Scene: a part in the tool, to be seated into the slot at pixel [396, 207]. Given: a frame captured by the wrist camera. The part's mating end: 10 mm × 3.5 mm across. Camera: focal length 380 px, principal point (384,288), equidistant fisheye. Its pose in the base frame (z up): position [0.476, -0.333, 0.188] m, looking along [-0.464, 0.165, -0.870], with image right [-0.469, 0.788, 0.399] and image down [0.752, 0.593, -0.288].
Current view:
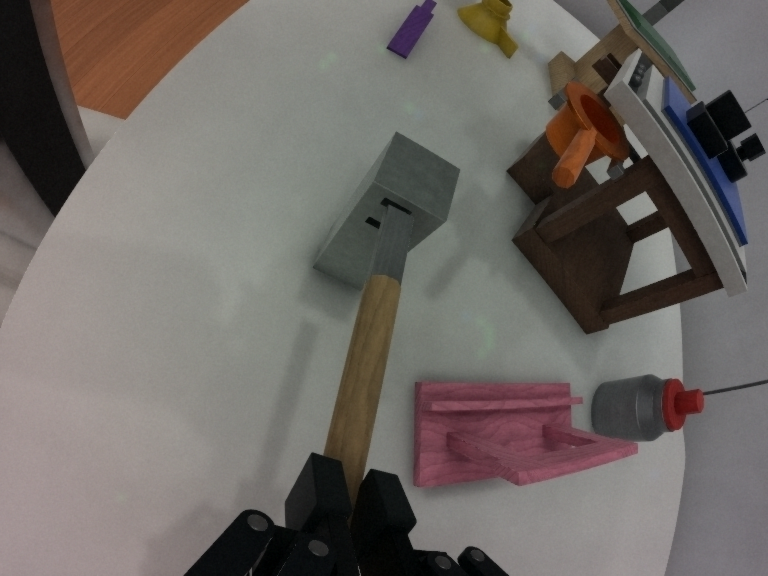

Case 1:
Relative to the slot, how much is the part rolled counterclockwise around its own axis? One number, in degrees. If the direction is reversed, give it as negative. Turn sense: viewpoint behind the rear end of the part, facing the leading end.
-3

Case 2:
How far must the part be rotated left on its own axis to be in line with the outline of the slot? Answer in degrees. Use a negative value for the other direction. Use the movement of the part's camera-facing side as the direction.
+3

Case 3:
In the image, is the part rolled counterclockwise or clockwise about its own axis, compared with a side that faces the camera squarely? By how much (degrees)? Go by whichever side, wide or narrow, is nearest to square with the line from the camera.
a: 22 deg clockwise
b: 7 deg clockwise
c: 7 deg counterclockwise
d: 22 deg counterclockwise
a

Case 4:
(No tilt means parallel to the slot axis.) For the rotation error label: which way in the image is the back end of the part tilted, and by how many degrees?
Right, 6°

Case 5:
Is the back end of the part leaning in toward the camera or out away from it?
toward

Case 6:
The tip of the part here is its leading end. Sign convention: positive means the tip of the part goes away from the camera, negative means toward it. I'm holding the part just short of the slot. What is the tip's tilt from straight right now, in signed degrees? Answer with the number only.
5

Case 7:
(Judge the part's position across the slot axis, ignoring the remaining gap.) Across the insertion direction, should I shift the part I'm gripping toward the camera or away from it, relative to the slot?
I should shift it away from the camera.

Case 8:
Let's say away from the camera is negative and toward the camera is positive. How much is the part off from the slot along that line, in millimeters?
+7.2 mm

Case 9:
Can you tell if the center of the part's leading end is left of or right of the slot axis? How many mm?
Right, 1.7 mm

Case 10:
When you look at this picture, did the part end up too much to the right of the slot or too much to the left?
right

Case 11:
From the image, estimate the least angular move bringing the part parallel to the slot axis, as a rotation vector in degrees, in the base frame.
[-1, 6, -4]

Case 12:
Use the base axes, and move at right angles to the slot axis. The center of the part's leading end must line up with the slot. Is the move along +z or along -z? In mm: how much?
-z, 7.3 mm

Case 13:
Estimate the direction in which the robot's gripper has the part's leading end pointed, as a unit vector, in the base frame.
[-0.96, -0.28, -0.11]
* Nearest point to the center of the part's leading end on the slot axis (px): (390,222)
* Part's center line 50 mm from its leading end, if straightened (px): (348,352)
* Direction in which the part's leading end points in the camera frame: [0.19, -0.85, 0.49]
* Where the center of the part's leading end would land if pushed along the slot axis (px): (404,197)

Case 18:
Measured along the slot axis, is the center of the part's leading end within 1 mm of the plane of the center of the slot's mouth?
No
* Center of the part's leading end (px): (399,213)
